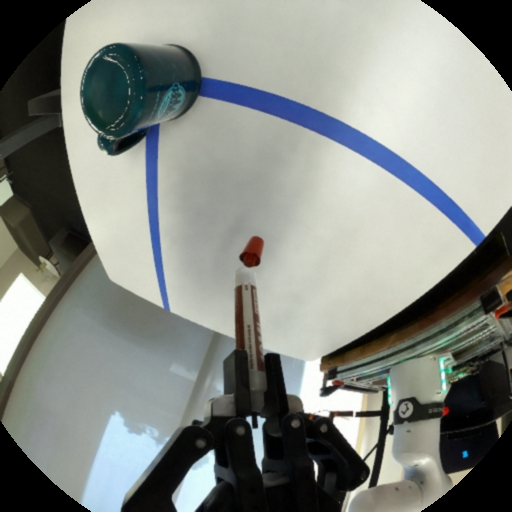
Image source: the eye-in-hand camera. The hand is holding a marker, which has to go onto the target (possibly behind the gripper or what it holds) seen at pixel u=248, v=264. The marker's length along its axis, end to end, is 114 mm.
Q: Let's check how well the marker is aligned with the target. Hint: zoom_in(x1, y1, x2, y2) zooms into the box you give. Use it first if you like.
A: zoom_in(180, 220, 280, 320)
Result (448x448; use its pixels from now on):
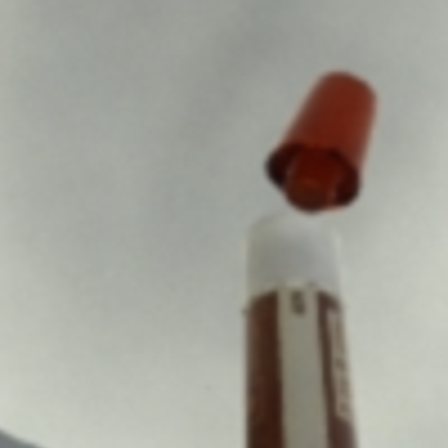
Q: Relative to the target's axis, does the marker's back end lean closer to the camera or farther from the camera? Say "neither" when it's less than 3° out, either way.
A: closer
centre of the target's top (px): [305, 197]
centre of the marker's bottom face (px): [290, 245]
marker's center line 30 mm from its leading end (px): [298, 381]
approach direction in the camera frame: [0.25, -0.69, 0.68]
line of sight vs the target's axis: 50°
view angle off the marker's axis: 47°
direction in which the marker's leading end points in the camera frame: [-0.08, -0.67, 0.74]
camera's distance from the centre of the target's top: 17.3 cm
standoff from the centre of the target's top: 9.1 mm
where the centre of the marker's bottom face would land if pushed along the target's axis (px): [304, 208]
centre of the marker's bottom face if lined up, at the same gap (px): [291, 234]
